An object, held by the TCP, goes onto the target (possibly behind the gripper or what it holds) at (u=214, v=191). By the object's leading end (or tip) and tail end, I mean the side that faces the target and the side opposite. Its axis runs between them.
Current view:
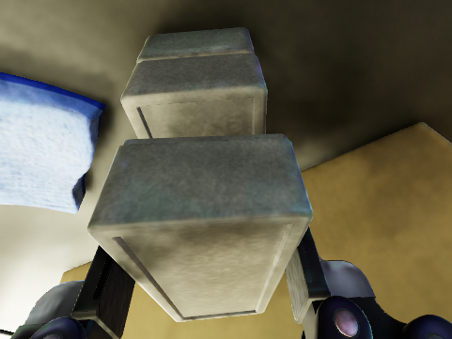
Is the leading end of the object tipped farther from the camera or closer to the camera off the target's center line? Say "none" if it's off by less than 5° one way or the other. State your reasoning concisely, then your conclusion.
Leading end at (215, 224)
20 mm back along its center line: (215, 269)
If it were straight, that would be at (216, 268)
The difference has a component of 0.3 px farther from the camera
At about 0.78 px/mm, that's 0.3 / 0.78 = 0.4 mm
Its tail end leans asin(0.4 / 20) = 1° that way, so its leading end points closer to the camera
Answer: none
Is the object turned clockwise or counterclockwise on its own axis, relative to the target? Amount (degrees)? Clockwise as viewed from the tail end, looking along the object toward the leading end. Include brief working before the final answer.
Across its leading end, its midline runs from (162, 227) to (266, 220)
Matched to the target, that would run from (163, 229) to (267, 219)
So it's rolled about 4° clockwise
Answer: clockwise, 4°
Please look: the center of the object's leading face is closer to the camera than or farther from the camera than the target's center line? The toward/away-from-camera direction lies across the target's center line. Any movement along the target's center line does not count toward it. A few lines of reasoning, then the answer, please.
Leading end at (215, 224), target at (214, 191)
Gap along the axis ≈ 16.2 mm
Pushed straight on, it lands at (215, 195)
Its miss has a component of 3.9 px farther from the camera
Scale that way ≈ 1.03 px/mm
Offset = 3.9 / 1.03 = 3.8 mm
Answer: farther
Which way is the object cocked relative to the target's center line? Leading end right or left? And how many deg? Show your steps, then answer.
Leading end at (215, 224)
20 mm back along its center line: (215, 269)
If it were straight, that would be at (216, 268)
The difference has a component of 0.4 px left
At about 2.33 px/mm, that's 0.4 / 2.33 = 0.2 mm
Its tail end leans asin(0.2 / 20) = 1° that way, so its leading end points right
Answer: right, 1°
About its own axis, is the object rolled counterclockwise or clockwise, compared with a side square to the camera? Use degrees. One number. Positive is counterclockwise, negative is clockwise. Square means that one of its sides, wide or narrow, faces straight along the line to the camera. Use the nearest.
+2
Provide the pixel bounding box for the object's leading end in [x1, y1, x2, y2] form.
[121, 131, 287, 268]
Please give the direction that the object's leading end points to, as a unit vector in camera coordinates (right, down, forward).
[-0.09, -0.70, 0.71]
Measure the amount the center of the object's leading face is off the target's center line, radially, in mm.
3.9 mm
